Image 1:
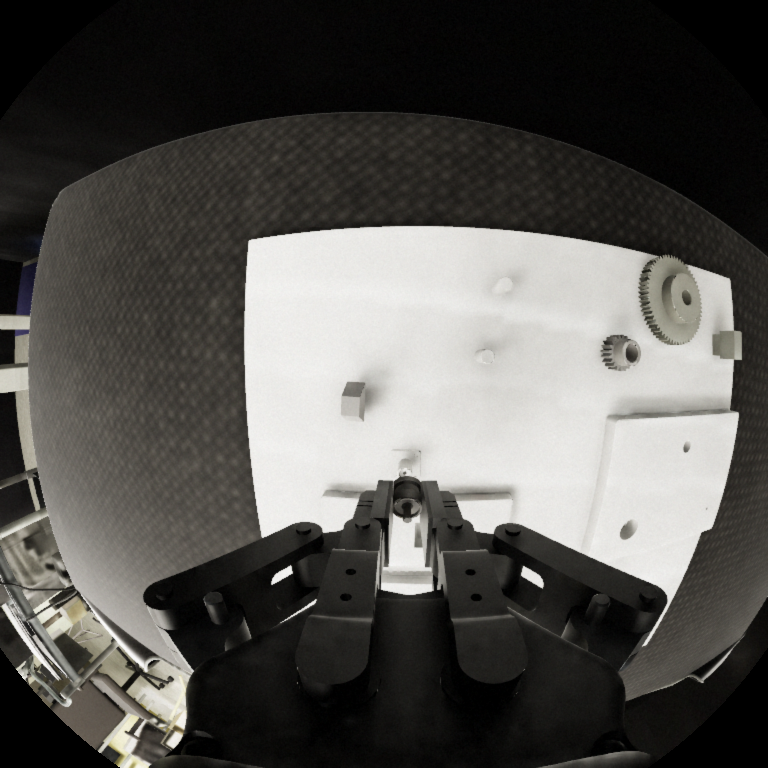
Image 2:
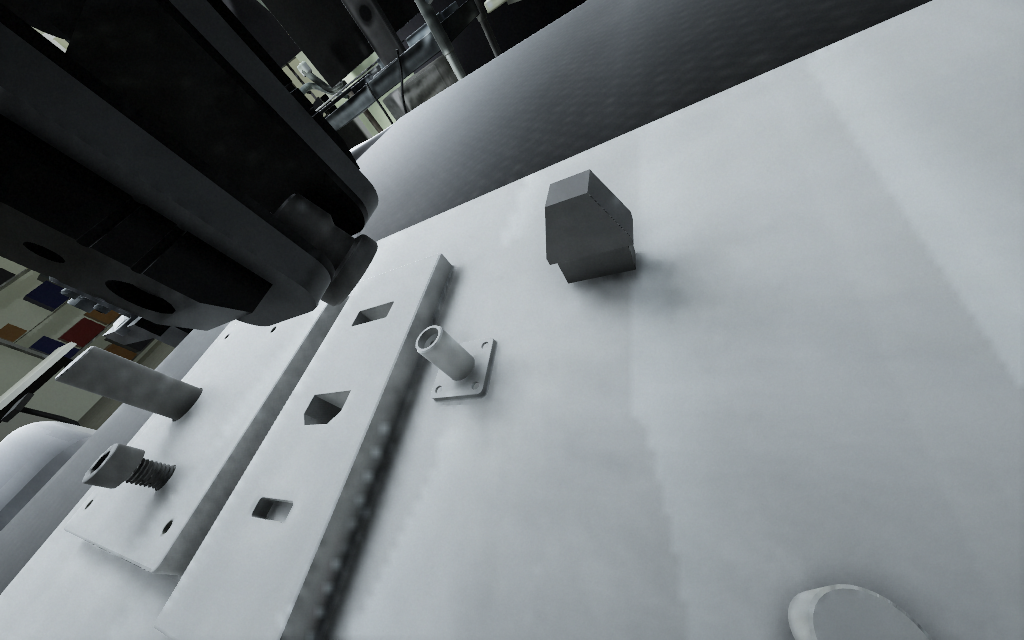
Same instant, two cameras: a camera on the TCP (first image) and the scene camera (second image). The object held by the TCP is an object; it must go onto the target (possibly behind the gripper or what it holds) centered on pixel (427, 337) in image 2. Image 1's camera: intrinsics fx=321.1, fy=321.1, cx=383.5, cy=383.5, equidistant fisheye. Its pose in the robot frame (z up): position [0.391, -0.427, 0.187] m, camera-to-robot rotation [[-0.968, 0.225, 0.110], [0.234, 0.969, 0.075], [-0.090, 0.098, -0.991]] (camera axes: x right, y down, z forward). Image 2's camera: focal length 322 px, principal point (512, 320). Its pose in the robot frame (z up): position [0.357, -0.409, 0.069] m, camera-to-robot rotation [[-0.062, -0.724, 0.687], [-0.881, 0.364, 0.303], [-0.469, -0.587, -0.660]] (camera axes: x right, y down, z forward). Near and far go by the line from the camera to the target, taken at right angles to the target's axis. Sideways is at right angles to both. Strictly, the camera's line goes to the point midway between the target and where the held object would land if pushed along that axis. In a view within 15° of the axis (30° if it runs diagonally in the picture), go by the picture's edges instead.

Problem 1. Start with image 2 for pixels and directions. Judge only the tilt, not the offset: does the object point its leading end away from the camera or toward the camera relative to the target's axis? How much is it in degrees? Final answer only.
toward, 12°

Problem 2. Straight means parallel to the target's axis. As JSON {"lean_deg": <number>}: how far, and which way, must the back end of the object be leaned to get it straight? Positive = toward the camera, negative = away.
{"lean_deg": 12}

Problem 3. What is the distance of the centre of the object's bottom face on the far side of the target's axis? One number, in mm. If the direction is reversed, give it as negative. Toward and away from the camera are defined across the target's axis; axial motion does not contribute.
-3.3

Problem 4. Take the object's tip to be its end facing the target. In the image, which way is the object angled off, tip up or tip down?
Tip up

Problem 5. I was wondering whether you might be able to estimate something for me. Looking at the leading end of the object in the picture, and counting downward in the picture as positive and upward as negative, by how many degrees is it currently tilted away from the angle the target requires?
-11°
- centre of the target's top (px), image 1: (404, 474)
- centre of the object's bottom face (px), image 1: (406, 487)
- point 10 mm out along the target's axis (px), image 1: (404, 481)
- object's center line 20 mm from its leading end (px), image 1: (407, 517)
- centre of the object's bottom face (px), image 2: (357, 275)
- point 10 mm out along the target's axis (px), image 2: (399, 313)
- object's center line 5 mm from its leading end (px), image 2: (331, 259)
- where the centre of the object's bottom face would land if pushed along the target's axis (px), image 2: (434, 341)
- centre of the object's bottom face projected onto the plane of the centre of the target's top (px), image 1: (407, 469)
